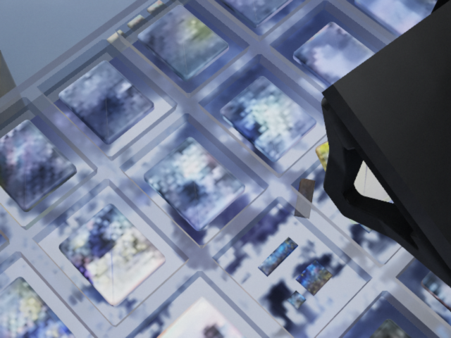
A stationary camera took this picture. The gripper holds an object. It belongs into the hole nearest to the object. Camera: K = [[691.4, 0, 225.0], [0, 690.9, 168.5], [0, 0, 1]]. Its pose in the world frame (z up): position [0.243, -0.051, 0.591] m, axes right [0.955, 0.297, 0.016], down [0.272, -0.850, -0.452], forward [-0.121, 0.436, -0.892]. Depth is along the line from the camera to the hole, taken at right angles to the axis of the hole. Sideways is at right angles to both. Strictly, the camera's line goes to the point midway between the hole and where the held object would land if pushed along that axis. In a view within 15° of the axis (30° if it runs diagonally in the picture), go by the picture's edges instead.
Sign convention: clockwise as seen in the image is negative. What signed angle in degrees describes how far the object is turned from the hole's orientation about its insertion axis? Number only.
-12
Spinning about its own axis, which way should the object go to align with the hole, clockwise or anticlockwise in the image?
It should go anticlockwise.
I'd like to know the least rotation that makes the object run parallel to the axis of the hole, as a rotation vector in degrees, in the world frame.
[-12, -25, 0]
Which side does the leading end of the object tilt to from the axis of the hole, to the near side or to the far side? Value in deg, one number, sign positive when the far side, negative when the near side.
9
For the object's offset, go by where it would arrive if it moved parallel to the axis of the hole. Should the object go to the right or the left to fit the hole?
It should go to the right.
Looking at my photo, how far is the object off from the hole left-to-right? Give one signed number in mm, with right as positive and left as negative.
-6.3 mm
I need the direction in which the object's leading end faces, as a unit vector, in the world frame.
[-0.42, 0.20, -0.88]
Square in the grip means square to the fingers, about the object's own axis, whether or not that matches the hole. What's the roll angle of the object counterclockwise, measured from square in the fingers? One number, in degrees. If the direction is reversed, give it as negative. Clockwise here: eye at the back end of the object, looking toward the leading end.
-7
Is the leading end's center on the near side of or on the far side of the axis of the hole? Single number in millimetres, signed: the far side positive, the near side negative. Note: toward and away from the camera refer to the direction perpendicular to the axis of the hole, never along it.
2.7
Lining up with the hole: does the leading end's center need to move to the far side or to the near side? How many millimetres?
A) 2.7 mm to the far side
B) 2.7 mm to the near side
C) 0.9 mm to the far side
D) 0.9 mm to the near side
B
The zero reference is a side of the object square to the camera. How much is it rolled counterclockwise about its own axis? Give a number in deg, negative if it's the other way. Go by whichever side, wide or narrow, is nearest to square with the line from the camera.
17
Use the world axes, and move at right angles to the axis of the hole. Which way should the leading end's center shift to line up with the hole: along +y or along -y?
-y
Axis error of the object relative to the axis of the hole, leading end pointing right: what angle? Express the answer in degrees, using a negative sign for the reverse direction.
-27
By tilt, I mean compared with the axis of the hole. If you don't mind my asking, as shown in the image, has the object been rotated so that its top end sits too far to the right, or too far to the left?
Its top end sits 27° too far to the right.
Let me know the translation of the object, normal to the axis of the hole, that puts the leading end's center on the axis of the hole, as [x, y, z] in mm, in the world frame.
[5.8, -3.7, 0.0]
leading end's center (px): (358, 171)
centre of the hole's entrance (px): (366, 193)
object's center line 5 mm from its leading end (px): (365, 170)
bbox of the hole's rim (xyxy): [290, 127, 444, 266]
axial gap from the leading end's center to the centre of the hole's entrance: 8.6 mm
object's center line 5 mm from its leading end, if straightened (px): (360, 165)
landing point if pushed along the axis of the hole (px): (354, 181)
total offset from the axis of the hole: 6.8 mm
